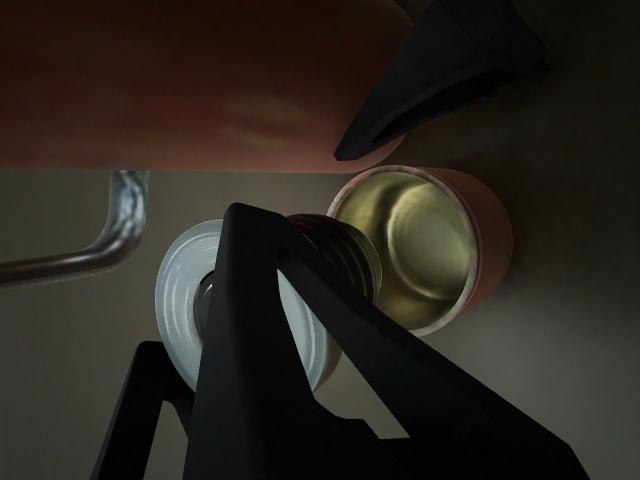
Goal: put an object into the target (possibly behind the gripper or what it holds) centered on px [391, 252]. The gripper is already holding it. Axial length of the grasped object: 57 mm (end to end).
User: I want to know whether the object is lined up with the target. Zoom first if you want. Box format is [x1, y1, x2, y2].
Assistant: [220, 60, 560, 400]
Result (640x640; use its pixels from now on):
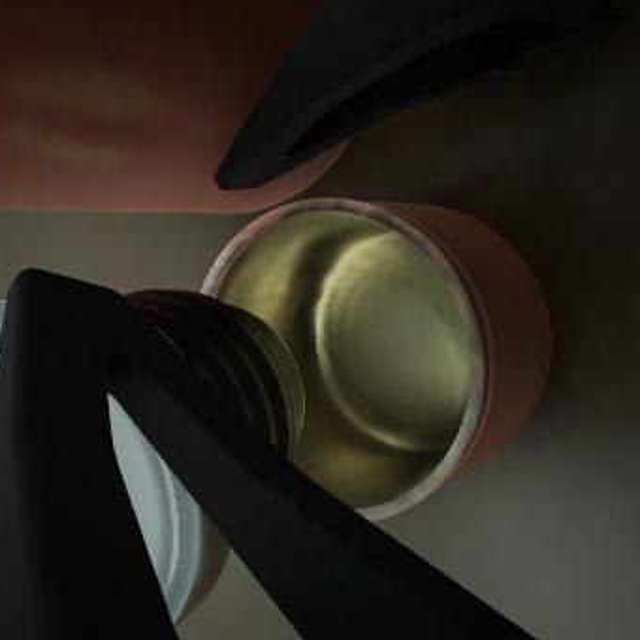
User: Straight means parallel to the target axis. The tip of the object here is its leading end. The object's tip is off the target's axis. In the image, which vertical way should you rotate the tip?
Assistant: Down
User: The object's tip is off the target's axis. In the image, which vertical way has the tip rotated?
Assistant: Up
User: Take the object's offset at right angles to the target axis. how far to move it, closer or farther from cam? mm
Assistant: closer, 5.1 mm
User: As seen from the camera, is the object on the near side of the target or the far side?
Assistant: far
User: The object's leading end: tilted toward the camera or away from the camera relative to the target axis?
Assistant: away
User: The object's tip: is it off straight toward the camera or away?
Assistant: Away, by 4°.
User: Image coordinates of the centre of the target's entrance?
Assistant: [323, 362]
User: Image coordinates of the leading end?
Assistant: [221, 392]
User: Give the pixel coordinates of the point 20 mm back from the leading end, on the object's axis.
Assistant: [163, 422]
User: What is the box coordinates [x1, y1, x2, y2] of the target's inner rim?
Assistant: [200, 211, 469, 511]
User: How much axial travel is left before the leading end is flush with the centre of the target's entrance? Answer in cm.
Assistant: 2.86 cm
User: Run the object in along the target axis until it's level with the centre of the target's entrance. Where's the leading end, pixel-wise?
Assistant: [302, 371]
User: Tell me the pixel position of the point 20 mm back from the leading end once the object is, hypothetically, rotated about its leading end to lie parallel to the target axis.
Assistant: [151, 409]
